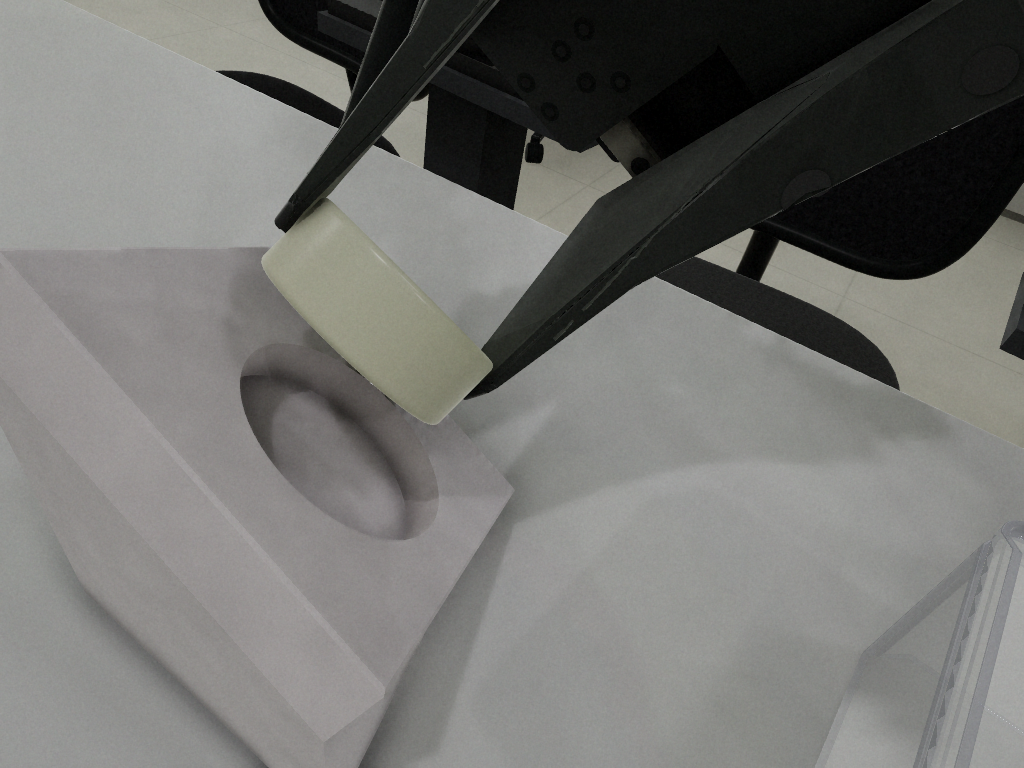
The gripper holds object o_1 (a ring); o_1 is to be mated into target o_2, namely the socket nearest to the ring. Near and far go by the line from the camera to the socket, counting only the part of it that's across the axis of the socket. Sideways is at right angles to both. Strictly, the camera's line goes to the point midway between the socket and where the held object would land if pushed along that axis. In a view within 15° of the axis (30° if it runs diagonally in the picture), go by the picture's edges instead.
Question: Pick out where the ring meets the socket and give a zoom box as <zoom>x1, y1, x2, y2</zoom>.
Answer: <zoom>0, 140, 480, 620</zoom>
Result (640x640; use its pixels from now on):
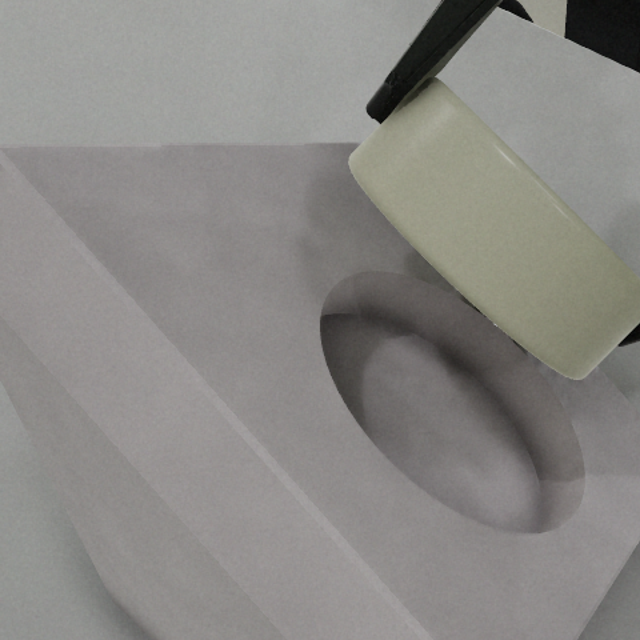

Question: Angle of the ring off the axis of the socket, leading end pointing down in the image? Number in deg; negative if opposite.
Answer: +1

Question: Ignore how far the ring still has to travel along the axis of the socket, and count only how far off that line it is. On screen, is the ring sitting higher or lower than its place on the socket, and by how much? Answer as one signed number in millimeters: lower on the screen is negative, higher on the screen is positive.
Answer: +12.9 mm

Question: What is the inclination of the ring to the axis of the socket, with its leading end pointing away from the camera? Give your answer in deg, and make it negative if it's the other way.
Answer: -18

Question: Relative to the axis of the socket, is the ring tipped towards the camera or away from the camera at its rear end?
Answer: Away

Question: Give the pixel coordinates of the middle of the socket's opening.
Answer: (465, 394)

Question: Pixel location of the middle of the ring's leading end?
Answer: (467, 274)

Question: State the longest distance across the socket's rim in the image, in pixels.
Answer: 331

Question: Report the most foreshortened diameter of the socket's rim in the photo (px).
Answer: 171

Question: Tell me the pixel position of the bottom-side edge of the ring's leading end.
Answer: (579, 381)

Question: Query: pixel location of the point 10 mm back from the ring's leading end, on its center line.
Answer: (514, 227)

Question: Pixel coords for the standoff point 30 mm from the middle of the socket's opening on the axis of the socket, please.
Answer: (597, 270)

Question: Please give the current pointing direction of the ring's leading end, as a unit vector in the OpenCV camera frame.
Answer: [-0.71, 0.71, -0.01]

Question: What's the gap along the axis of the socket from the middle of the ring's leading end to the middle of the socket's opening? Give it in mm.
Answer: 14.0 mm

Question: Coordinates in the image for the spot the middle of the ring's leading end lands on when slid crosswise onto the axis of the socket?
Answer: (524, 338)

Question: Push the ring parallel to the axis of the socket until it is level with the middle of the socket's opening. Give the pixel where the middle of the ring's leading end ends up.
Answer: (410, 332)

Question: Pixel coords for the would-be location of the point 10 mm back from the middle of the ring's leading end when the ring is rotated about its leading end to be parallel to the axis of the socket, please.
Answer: (511, 230)
